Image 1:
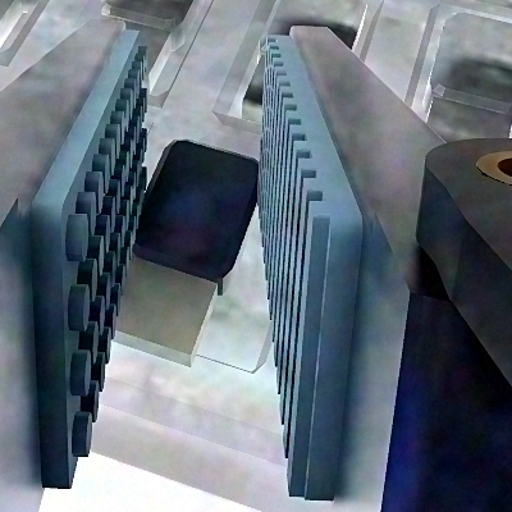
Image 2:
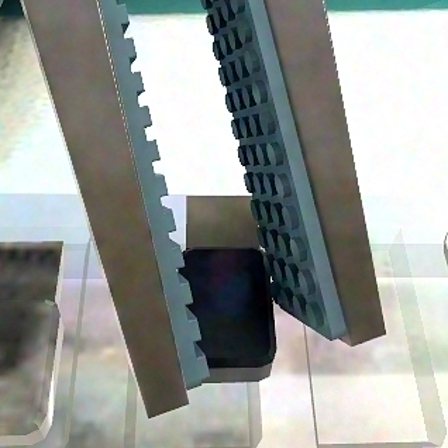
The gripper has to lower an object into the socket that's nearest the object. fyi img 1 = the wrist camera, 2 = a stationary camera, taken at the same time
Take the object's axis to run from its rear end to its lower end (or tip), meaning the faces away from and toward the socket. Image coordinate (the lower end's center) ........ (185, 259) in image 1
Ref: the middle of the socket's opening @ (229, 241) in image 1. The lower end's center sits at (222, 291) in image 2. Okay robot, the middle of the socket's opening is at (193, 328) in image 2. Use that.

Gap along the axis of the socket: 0.0012 m
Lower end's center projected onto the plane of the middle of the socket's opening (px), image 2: (222, 294)
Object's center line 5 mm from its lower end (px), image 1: (184, 242)
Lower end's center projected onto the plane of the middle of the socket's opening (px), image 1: (185, 263)
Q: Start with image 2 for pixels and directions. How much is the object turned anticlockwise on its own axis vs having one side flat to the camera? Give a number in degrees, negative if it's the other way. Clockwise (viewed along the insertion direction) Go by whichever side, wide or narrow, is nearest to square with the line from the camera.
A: +7
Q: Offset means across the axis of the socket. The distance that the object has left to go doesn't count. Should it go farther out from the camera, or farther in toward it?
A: Farther in toward the camera, 5.9 mm.
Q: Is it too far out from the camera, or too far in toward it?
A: Too far out from the camera, 5.9 mm.
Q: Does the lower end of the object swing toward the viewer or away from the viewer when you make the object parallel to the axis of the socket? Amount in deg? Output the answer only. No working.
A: Away, 4°
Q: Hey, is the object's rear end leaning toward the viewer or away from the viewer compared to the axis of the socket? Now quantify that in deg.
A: Away, 4°
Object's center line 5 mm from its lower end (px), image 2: (223, 276)
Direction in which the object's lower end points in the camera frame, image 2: [-0.06, 0.73, 0.68]
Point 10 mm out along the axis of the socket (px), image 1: (232, 200)
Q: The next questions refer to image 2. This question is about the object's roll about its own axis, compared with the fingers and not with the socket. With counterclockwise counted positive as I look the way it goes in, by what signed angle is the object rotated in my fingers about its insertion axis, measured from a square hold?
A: -17°
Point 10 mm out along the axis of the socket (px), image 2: (196, 302)
